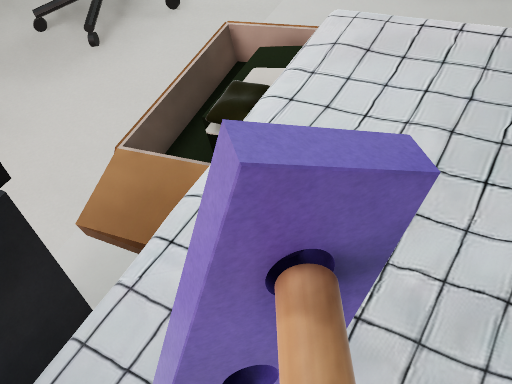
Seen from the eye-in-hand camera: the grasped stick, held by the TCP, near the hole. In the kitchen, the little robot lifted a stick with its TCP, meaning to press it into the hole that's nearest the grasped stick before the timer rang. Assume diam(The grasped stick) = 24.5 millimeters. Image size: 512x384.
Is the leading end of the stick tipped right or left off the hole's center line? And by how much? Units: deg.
right, 13.1 deg

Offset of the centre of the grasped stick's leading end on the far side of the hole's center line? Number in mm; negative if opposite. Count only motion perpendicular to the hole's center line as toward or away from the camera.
-0.1

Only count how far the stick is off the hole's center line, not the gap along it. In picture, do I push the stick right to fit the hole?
No

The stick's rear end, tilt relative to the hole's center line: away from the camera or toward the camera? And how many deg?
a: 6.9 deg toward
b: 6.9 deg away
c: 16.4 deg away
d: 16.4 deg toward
a

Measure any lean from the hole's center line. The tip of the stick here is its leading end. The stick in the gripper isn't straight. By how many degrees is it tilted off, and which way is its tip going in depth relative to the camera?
6.9°, tip away from the camera
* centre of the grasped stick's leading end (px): [306, 283]
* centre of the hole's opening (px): [300, 274]
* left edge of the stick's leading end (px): [275, 290]
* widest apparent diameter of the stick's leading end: 63 px
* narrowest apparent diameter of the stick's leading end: 41 px
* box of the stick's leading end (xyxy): [274, 262, 337, 303]
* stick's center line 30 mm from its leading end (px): [313, 351]
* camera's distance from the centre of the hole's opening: 21.1 cm
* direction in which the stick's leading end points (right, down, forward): [-0.01, -0.64, 0.77]
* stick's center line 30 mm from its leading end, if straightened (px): [335, 350]
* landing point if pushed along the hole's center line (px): [301, 273]
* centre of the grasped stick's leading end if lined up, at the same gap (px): [304, 284]
